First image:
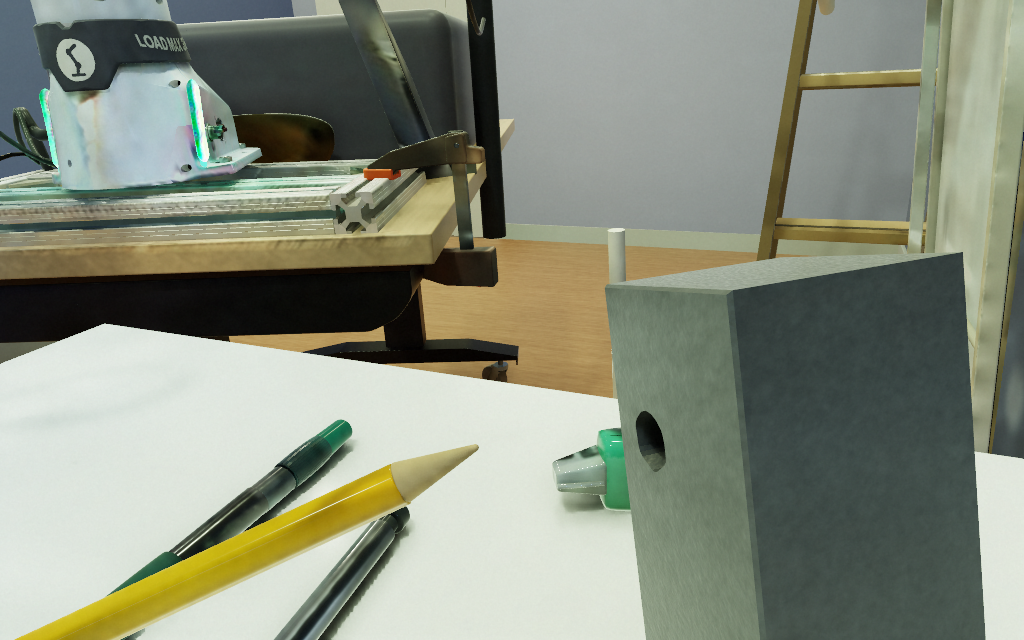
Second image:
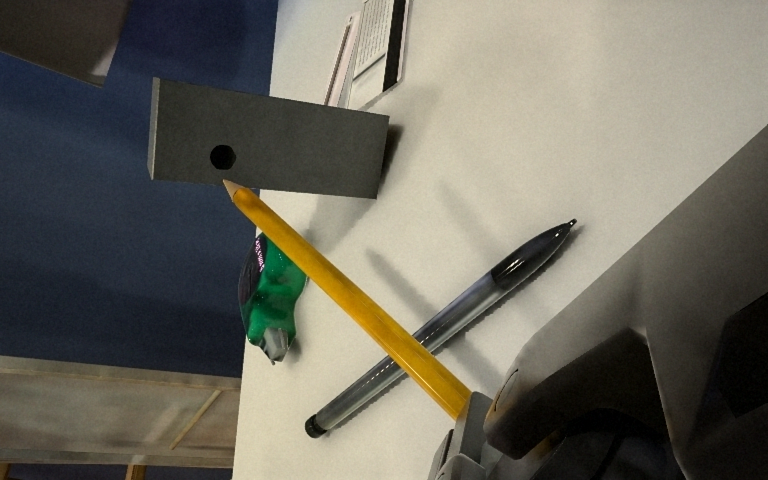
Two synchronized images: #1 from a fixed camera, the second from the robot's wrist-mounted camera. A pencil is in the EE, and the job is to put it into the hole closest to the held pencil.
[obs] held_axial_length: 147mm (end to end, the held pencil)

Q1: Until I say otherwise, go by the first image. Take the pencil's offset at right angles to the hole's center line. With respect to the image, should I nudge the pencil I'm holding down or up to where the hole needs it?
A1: down
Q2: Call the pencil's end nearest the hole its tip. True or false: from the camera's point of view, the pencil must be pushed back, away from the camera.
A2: False
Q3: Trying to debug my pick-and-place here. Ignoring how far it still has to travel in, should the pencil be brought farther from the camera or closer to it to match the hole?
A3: Closer
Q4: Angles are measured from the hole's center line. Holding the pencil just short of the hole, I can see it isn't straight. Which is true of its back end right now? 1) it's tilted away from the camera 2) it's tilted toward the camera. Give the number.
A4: 1
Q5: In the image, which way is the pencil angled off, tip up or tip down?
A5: Tip up
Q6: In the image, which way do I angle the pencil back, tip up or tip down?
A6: Tip down
